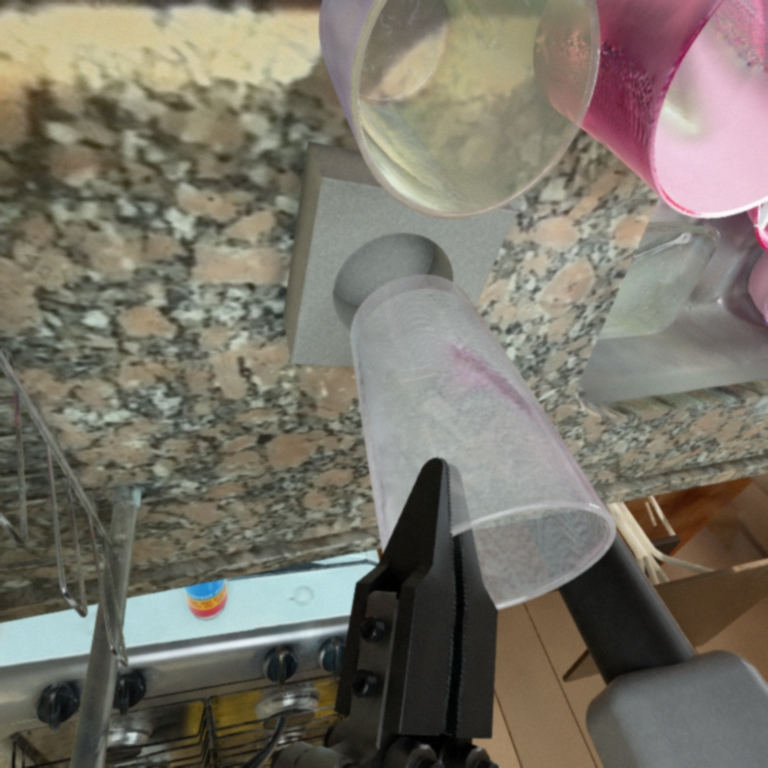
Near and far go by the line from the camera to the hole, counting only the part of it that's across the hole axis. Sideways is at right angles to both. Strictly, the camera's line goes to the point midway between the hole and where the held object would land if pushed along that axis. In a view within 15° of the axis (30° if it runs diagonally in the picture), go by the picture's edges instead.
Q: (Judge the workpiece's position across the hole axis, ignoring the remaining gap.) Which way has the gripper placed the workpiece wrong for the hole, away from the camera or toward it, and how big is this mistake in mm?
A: Toward the camera, 2.6 mm.

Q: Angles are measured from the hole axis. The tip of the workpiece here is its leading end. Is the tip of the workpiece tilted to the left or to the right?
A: The tip is tilted to the right.

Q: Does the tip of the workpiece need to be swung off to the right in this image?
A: No.
